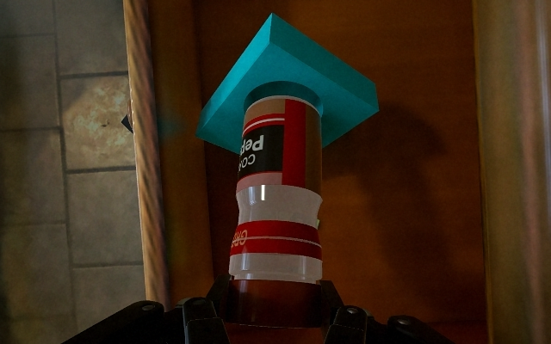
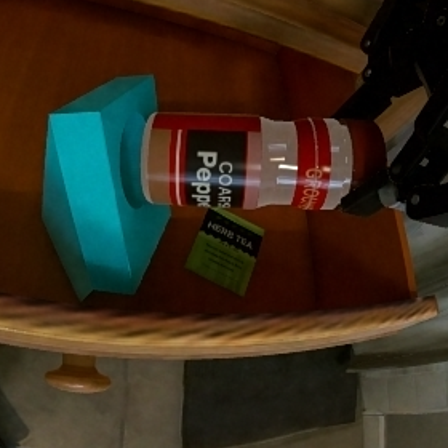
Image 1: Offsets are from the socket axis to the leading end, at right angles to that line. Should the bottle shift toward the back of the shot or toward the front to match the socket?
Toward the back
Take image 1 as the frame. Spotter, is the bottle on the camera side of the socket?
Yes
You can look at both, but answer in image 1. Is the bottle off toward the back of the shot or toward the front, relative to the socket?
Toward the front
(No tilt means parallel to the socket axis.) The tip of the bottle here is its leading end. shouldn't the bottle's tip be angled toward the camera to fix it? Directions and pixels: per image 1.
no
